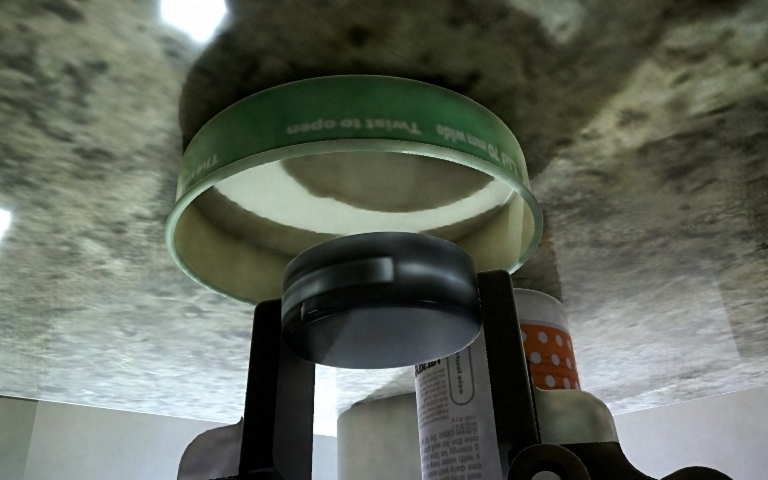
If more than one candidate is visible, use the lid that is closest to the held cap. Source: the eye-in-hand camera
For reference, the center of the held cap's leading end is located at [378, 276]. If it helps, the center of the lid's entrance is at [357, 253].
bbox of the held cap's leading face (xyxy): [281, 229, 475, 313]
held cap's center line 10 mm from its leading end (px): [381, 321]
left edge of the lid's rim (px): [180, 261]
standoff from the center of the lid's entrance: 2 mm
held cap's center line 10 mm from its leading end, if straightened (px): [381, 322]
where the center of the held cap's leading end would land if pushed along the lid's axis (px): [378, 267]
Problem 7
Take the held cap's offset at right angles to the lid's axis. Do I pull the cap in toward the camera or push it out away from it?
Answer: Pull it in toward the camera, 7 mm.
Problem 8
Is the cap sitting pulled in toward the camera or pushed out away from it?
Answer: Pushed out away from the camera, 7 mm.
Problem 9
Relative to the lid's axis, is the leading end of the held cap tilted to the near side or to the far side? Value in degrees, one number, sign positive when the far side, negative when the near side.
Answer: 1
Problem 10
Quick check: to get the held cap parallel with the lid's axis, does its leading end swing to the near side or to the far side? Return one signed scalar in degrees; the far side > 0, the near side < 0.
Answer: -1
